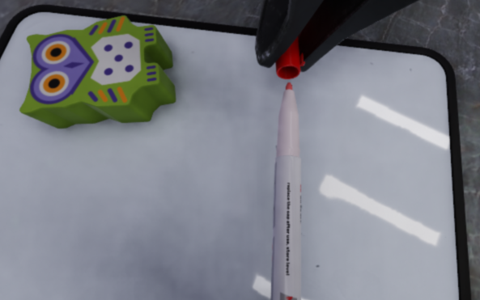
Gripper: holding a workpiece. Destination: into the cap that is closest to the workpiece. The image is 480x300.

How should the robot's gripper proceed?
Swing the workpiece's tail end 5° right, pivoting on its leading end. Move the workpiece 0.2 cm away from the camera. Then guide it straight in.
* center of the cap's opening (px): (288, 72)
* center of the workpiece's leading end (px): (289, 82)
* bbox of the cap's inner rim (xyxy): [278, 66, 298, 78]
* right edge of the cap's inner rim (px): (298, 71)
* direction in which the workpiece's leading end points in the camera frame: [0.02, -0.97, 0.25]
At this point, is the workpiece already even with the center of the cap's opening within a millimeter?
no
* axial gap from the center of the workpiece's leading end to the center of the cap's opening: 0.6 cm
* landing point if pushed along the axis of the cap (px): (288, 69)
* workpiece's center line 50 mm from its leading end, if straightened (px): (298, 204)
